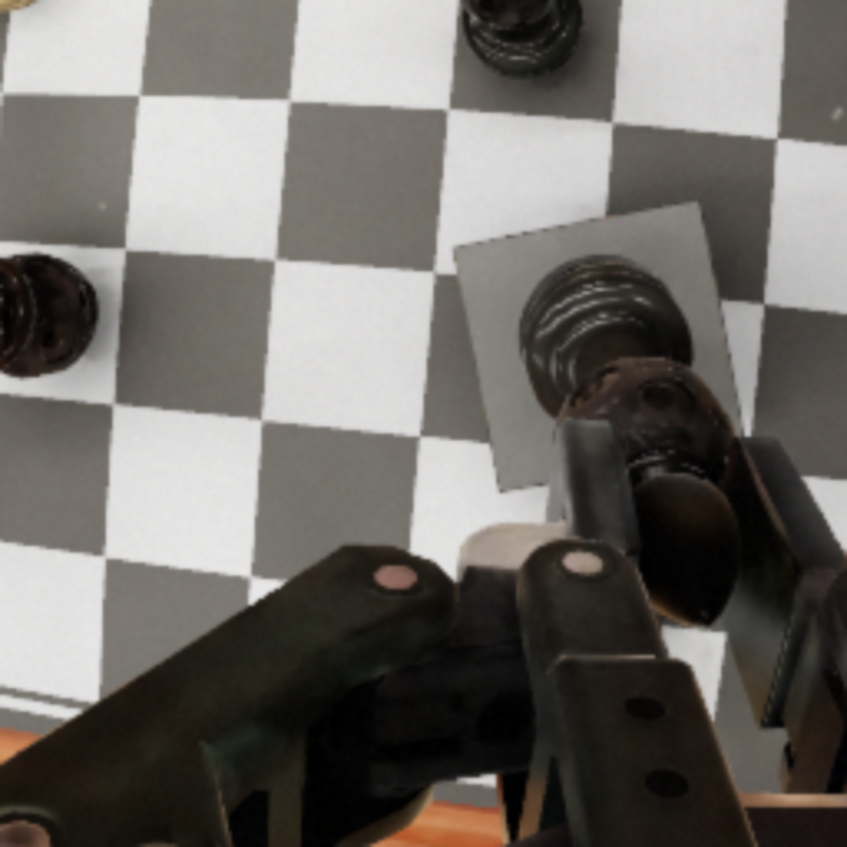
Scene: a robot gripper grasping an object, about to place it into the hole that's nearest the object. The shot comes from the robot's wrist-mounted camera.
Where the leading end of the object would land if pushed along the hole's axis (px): (603, 337)
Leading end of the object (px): (602, 339)
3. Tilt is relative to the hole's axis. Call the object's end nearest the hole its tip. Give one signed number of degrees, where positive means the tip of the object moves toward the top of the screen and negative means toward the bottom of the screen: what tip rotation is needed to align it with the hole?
-20
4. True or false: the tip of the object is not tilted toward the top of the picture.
False
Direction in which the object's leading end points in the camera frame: [0.02, -0.42, 0.91]
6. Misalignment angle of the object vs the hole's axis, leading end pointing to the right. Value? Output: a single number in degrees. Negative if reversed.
-8
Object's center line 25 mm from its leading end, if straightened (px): (600, 341)
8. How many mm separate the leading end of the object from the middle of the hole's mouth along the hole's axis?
Unclear from nearly end-on: roughly 16 to 43 mm. A look from the side would help.
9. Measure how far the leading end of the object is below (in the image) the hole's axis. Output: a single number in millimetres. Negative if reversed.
-0.5
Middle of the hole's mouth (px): (602, 340)
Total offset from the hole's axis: 0.5 mm
